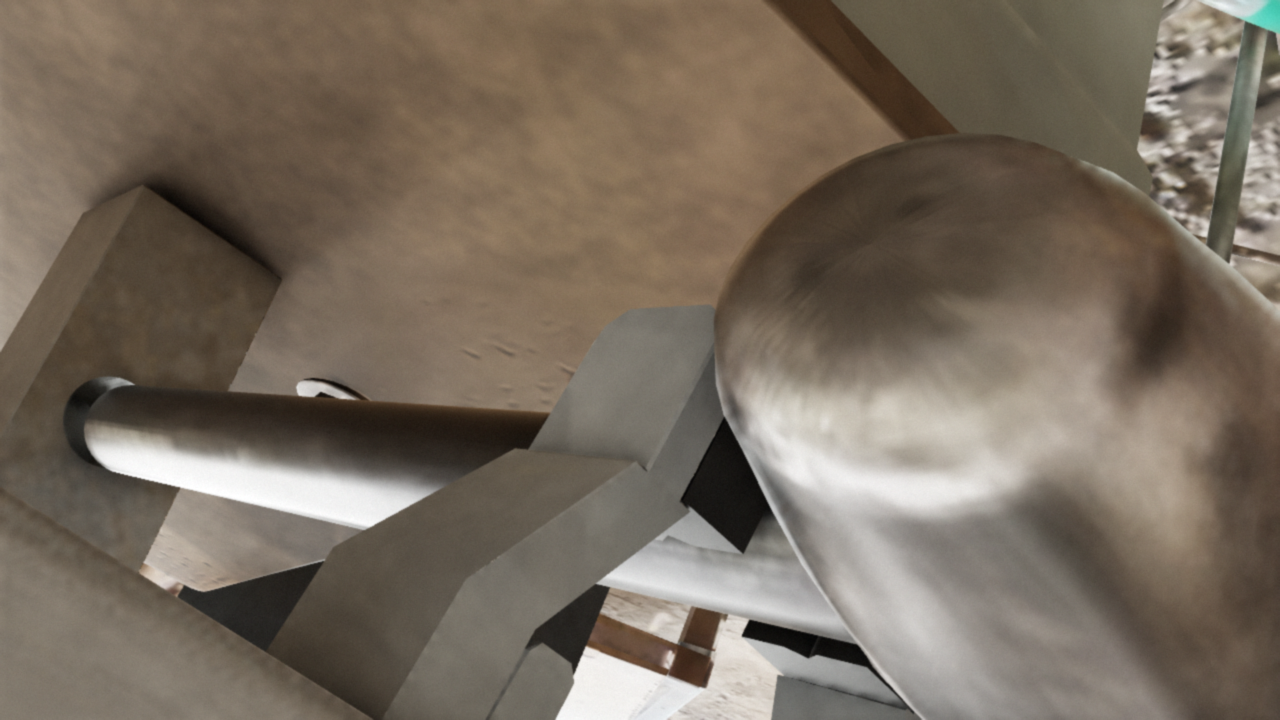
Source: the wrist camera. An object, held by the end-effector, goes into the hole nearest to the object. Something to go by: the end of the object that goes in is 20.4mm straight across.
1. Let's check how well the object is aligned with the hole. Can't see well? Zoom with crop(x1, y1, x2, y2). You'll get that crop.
crop(50, 250, 420, 620)
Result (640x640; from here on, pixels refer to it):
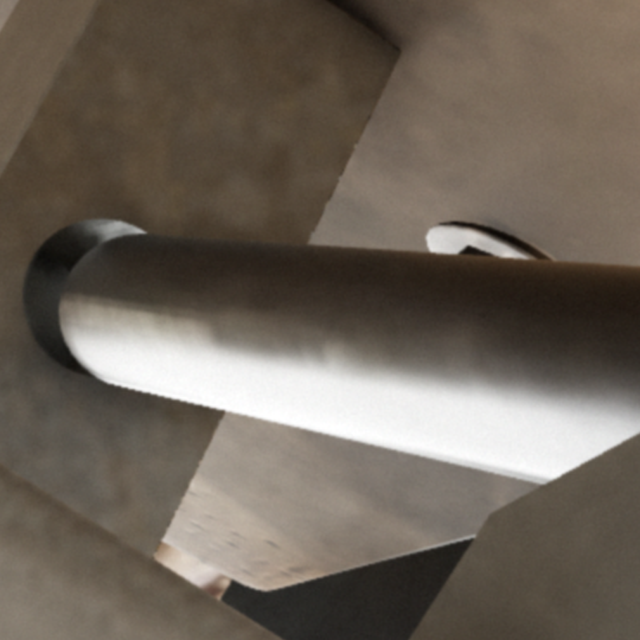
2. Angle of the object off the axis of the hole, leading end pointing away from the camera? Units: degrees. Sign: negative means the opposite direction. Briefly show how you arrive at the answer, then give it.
Leading end at (138, 310)
50 mm back along its center line: (289, 332)
If it were straight, that would be at (332, 276)
The difference has a component of 50.3 px nearer to the camera
At about 8.18 px/mm, that's 50.3 / 8.18 = 6.1 mm
Its rear end leans asin(6.1 / 50) = 7° that way, so its leading end points further from the camera
So: 7
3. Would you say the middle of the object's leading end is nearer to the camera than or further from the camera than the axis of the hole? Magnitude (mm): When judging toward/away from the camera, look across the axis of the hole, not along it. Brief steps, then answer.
Leading end at (138, 310), hole at (105, 298)
Gap along the axis ≈ 6.6 mm
Pushed straight in, it lands at (116, 314)
Its miss has a component of 8.4 px further from the camera
Scale that way ≈ 7.53 px/mm
Offset = 8.4 / 7.53 = 1.1 mm
So: Further, 1.1 mm
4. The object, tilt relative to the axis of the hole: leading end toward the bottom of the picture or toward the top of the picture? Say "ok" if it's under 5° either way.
Up
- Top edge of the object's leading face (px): (126, 232)
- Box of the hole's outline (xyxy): [22, 219, 183, 377]
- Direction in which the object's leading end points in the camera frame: [-0.65, -0.01, 0.76]
